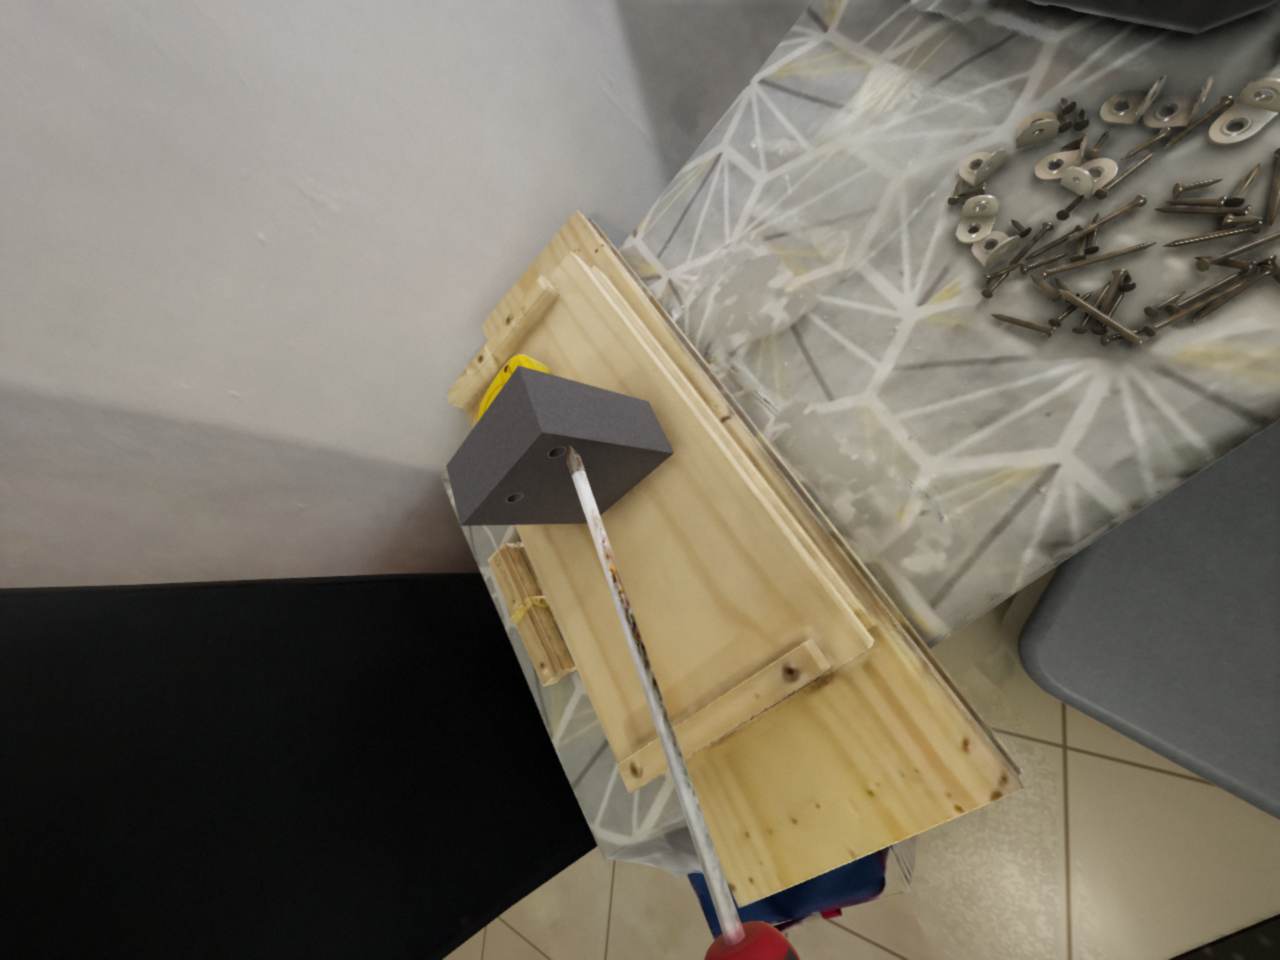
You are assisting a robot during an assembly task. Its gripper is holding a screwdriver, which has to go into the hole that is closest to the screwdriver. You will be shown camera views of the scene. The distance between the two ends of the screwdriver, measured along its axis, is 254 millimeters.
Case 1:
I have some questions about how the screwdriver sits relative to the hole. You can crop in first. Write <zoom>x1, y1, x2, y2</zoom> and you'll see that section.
<zoom>520, 400, 640, 520</zoom>
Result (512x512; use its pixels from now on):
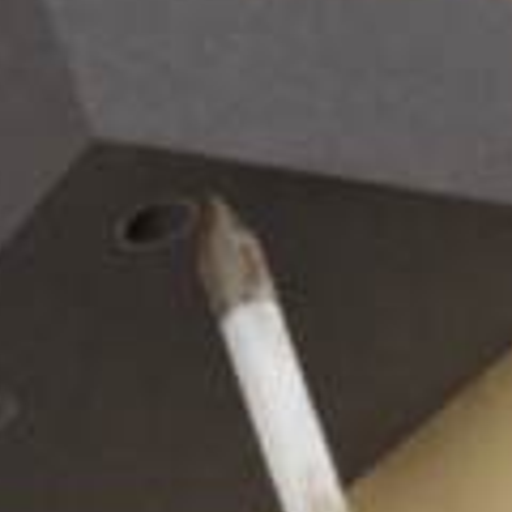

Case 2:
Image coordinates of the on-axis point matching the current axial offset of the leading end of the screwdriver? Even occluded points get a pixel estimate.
(172, 264)

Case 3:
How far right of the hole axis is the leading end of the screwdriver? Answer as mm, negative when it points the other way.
5.1

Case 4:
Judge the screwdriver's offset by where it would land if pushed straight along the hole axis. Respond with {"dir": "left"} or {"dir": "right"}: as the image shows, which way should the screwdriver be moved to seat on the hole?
{"dir": "left"}

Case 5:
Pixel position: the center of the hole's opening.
(157, 222)

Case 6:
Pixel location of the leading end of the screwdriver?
(209, 201)

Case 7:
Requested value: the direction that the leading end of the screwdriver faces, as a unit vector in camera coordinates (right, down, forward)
[-0.36, -0.80, 0.47]

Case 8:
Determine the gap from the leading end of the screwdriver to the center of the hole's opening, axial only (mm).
4.7 mm

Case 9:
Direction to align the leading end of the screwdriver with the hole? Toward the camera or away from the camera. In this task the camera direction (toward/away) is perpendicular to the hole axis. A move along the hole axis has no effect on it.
Away

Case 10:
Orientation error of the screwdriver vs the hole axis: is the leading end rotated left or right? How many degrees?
Right, 0.6 degrees

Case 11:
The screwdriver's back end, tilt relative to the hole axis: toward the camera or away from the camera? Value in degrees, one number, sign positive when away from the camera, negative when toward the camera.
-4.4

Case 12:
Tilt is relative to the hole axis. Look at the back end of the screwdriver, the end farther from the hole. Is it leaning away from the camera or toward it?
Toward it

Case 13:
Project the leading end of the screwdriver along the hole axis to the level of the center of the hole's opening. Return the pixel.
(194, 159)
